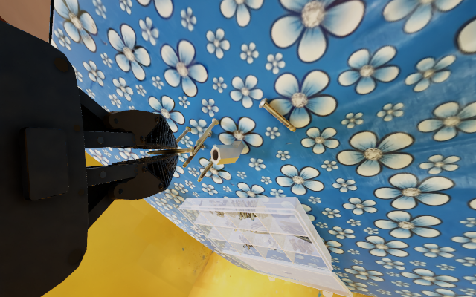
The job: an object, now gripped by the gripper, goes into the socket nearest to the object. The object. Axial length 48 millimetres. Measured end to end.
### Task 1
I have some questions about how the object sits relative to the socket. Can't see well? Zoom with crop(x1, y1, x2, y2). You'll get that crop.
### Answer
crop(140, 90, 240, 190)
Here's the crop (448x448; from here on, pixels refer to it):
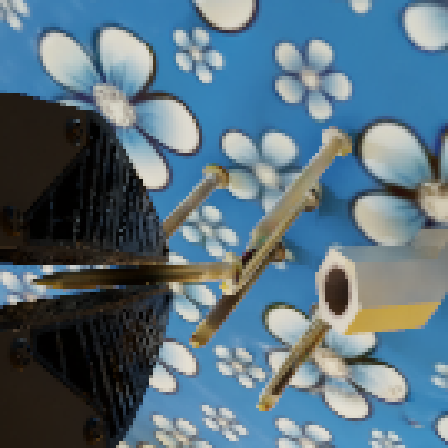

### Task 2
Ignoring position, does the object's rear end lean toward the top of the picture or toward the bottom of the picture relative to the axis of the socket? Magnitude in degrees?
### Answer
down, 1 degree

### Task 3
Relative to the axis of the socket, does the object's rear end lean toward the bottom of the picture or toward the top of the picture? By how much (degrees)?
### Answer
down, 1 degree

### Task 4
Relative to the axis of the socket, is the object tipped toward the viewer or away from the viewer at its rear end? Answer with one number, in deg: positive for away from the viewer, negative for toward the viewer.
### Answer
4

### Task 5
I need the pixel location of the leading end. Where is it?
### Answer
(239, 269)

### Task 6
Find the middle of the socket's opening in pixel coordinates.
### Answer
(336, 291)

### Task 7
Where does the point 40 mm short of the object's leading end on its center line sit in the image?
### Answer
(69, 279)

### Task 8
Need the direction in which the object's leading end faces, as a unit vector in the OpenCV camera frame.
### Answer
[0.83, -0.05, 0.56]

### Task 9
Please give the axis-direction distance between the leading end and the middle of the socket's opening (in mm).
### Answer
27.0 mm

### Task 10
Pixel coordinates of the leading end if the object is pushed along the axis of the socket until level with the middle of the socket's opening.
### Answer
(332, 265)

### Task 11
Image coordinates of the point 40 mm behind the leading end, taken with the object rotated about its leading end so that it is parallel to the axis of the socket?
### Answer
(72, 277)
